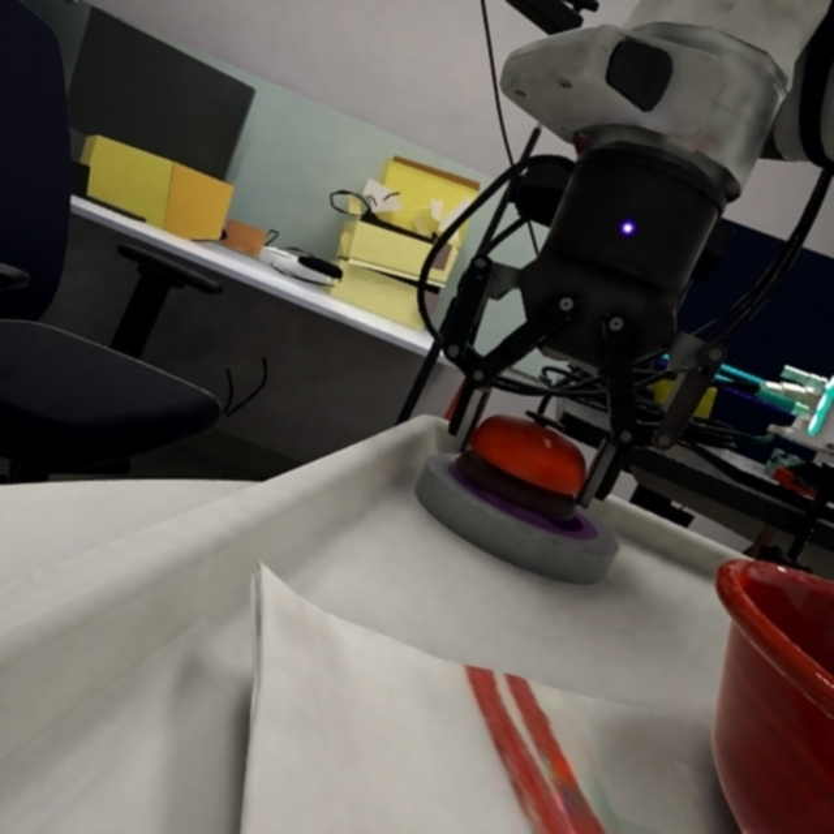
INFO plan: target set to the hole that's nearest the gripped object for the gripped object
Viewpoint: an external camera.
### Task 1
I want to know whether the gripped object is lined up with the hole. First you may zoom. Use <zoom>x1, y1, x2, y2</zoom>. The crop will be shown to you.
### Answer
<zoom>380, 310, 660, 590</zoom>
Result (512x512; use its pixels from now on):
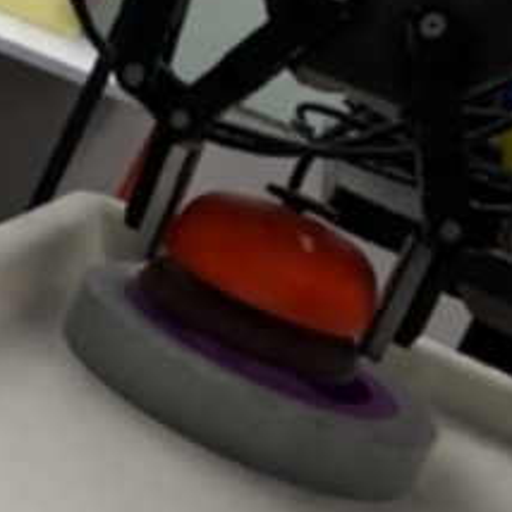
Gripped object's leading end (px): [242, 327]
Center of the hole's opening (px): [259, 343]
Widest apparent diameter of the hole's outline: 246 px
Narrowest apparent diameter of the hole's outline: 55 px
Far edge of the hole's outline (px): [268, 320]
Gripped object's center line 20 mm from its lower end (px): [268, 268]
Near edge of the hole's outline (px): [247, 371]
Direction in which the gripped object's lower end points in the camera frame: [-0.37, 0.91, 0.18]

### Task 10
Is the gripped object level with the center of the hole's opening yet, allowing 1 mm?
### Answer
No
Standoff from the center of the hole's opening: 3.2 mm
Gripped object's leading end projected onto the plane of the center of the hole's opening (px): [237, 336]
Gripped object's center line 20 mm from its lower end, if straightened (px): [269, 268]
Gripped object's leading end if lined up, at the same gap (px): [263, 333]

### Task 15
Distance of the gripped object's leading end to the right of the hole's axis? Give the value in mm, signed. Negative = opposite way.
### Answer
-6.6

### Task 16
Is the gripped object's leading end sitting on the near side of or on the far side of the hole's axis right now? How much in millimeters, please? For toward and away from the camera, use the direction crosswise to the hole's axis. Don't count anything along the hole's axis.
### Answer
Can't tell exactly from this view: somewhere between 14.0 mm to the near side and 0.0 mm. A closer look or another angle would help.
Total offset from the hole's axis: 7.9 mm
